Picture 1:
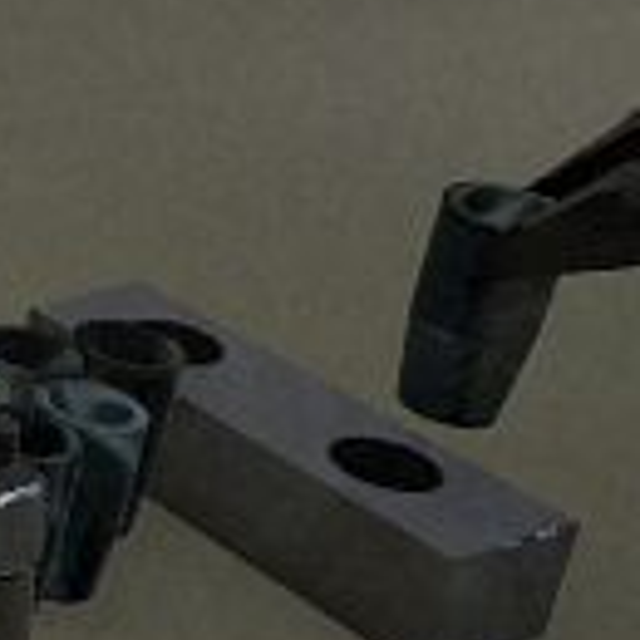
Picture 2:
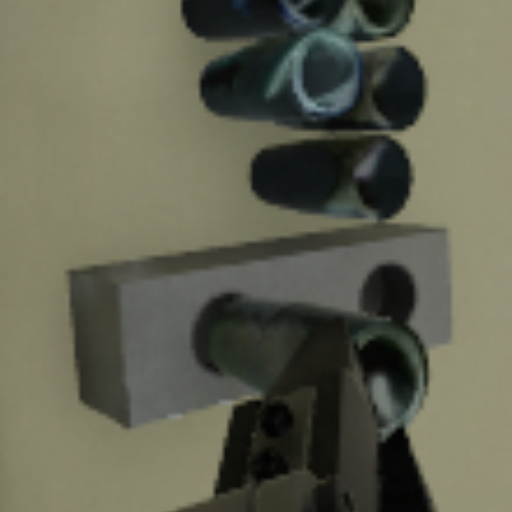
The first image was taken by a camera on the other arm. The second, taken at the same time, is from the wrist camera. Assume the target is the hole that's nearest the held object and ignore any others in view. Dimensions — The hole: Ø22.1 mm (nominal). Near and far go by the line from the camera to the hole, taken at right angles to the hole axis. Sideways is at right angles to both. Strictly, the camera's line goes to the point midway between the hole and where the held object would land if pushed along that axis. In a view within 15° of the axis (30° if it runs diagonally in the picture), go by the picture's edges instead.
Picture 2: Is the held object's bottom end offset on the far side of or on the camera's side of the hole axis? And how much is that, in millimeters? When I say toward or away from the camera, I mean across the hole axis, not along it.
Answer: 13.8 mm to the camera's side
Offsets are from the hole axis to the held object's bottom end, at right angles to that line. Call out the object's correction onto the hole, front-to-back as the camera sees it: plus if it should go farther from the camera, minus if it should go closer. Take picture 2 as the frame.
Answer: +13.8 mm
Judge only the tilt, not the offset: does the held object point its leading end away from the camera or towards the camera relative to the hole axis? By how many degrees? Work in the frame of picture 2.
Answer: 1° away
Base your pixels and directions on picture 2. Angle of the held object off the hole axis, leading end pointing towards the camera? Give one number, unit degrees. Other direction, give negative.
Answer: -1
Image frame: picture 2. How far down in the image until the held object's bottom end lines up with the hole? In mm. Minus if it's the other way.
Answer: 0.2
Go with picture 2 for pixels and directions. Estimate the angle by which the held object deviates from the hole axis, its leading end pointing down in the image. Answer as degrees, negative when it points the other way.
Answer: 0
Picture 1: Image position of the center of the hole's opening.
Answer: (385, 464)
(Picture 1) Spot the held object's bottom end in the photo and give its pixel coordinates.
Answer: (446, 404)
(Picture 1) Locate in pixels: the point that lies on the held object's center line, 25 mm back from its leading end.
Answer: (475, 312)
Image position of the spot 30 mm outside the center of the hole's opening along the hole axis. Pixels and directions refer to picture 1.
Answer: (416, 358)
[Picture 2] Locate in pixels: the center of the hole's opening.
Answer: (229, 334)
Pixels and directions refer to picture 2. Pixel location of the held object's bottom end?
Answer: (241, 337)
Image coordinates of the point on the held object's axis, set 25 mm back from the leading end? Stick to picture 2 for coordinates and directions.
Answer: (301, 355)
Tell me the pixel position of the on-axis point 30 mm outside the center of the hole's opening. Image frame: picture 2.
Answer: (293, 353)
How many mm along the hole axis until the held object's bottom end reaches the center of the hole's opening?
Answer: 26.4 mm
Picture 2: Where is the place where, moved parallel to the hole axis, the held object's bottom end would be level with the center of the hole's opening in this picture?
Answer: (187, 321)
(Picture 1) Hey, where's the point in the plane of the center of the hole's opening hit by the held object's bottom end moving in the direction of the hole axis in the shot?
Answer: (417, 499)
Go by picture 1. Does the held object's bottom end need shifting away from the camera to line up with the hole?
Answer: yes
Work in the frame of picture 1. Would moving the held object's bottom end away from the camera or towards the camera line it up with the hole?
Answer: away
